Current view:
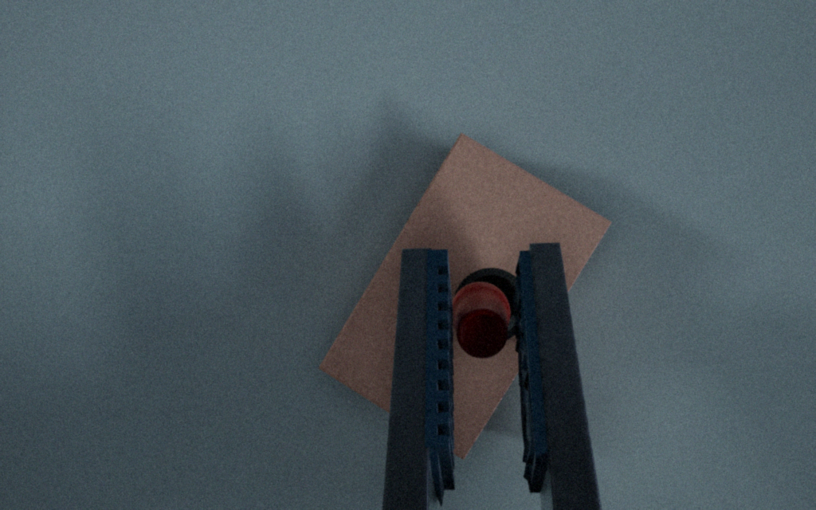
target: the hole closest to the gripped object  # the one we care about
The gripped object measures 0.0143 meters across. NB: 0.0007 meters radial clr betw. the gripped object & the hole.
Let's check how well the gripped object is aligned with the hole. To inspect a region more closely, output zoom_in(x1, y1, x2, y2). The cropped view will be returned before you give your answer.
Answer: zoom_in(390, 230, 550, 390)
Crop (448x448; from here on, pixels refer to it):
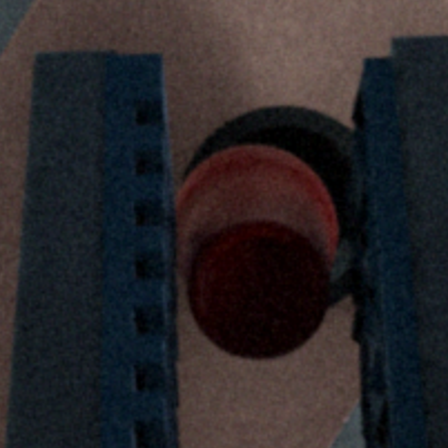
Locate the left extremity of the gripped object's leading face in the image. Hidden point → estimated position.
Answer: (171, 224)
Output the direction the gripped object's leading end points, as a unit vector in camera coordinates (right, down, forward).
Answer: [0.09, -0.07, 0.99]
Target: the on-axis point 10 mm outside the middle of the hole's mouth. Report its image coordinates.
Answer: (287, 220)
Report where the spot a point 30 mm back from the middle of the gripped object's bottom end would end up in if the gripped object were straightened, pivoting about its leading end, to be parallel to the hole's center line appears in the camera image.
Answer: (262, 260)
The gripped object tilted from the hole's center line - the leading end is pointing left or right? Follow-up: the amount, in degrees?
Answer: Right, 0.6°
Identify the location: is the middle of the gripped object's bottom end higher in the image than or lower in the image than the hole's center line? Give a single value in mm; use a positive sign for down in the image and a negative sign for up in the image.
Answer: +0.6
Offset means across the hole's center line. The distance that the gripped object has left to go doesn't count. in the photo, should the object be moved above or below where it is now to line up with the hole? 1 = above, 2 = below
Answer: 1
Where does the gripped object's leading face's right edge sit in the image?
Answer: (335, 226)
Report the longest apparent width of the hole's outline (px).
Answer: 172 px
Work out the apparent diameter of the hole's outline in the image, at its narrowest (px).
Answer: 170 px
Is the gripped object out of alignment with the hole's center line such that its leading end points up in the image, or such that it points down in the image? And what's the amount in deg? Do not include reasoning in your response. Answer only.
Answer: Up, 3.6°
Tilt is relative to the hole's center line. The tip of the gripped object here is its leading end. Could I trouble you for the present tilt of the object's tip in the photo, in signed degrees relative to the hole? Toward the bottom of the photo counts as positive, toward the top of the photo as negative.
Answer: -3.6°
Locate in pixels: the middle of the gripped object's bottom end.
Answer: (253, 225)
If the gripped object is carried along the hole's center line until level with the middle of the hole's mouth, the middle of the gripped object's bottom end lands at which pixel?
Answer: (251, 218)
